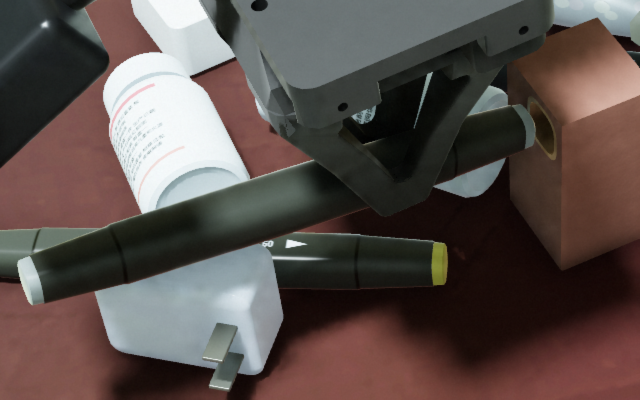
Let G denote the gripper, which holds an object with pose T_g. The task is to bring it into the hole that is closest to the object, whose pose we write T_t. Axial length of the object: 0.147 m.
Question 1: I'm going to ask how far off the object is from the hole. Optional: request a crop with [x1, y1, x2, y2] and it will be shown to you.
[440, 40, 590, 190]
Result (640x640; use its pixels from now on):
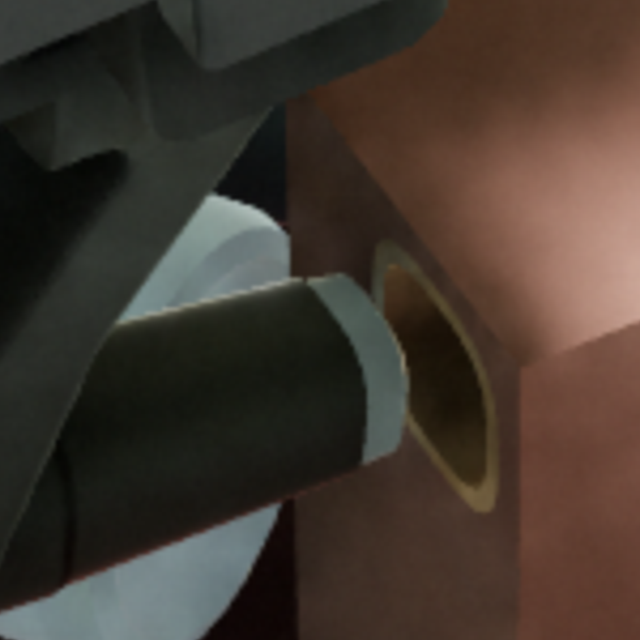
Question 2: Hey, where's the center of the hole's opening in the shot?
(434,376)
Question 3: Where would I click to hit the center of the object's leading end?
(372,360)
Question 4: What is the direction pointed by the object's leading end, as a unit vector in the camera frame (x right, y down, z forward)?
[0.92, -0.29, 0.26]
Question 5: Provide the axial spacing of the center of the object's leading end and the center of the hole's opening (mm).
3.0 mm
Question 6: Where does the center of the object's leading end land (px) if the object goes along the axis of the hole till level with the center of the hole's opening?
(412,345)
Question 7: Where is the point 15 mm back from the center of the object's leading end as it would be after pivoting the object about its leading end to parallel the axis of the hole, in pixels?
(168,442)
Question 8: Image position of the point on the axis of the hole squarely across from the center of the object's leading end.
(394,392)
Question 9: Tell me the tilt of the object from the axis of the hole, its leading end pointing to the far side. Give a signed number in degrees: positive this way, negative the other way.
+3
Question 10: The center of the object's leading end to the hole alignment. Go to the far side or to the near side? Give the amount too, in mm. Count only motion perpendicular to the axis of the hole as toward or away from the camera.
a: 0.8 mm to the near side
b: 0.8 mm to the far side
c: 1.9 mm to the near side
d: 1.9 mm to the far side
c
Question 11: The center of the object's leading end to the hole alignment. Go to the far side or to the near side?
near side
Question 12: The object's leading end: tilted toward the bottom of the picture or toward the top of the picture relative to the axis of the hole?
down
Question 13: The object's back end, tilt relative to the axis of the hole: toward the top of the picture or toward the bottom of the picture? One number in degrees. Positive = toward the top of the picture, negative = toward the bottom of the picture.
+4
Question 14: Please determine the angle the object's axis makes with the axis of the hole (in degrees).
5 deg
